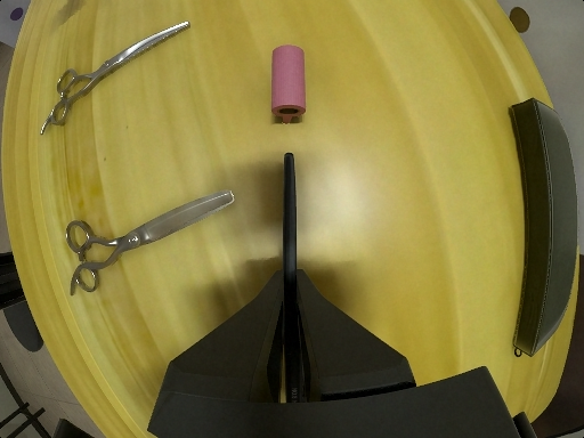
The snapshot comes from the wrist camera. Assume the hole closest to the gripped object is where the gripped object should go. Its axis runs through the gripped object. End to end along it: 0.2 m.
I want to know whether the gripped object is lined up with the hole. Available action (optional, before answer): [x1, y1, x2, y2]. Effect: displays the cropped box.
[200, 70, 370, 240]
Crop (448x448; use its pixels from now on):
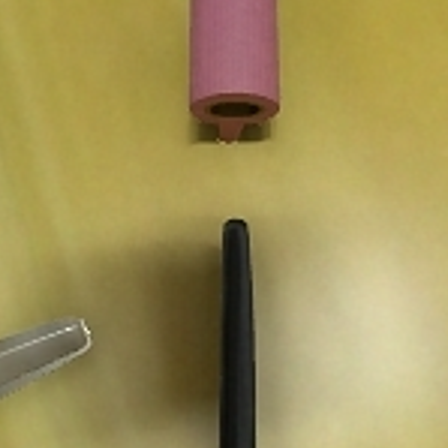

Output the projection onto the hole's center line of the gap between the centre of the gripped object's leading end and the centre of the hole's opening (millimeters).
24.1 mm

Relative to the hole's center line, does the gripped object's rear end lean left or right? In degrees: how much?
Left, 1°

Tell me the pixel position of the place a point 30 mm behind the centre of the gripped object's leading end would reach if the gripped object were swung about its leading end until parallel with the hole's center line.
(237, 386)

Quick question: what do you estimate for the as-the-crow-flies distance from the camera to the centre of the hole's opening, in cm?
13.4 cm

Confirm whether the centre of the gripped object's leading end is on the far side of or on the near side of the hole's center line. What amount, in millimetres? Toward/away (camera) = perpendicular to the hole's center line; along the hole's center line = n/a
Near side, 8.0 mm

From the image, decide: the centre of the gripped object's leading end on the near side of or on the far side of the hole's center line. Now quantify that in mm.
Near side, 8.0 mm

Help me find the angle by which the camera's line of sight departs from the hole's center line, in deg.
68°

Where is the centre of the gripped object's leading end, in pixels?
(235, 218)

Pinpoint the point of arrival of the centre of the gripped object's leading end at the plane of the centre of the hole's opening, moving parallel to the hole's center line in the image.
(234, 94)

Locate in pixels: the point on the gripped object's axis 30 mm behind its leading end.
(235, 387)

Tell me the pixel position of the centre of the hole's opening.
(234, 109)
